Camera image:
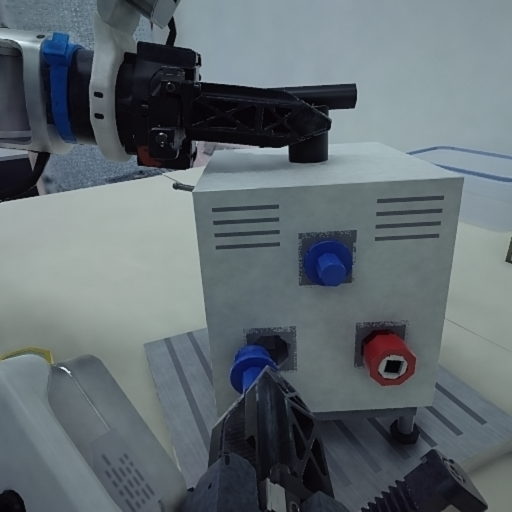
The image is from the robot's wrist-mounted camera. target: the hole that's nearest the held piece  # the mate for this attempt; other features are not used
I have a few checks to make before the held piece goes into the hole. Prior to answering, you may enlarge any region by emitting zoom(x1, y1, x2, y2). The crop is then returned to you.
zoom(180, 310, 310, 440)
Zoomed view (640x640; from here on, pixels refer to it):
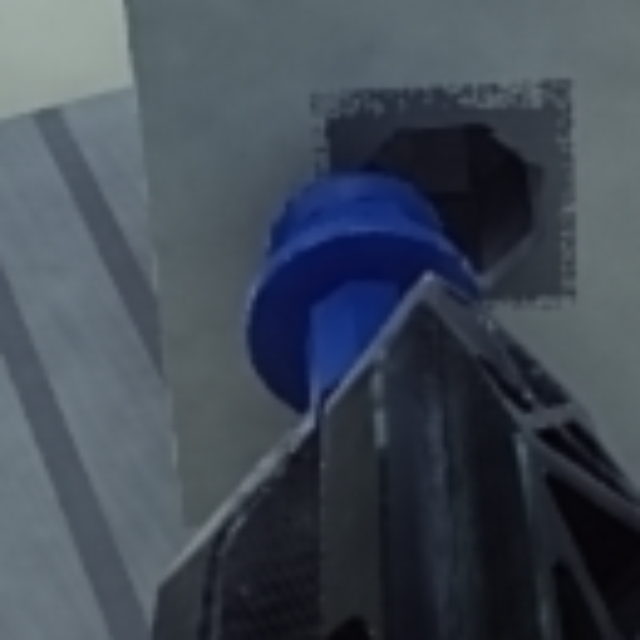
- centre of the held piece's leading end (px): (353, 235)
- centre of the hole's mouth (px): (447, 206)
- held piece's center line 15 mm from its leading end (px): (365, 327)
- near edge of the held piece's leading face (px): (349, 164)
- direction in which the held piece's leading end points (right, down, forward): [-0.08, -0.36, 0.93]
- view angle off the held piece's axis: 35.2°
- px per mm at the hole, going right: 9.5
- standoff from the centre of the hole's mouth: 4.9 mm

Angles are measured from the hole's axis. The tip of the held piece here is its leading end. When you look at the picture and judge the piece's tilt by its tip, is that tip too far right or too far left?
The tip is too far left.
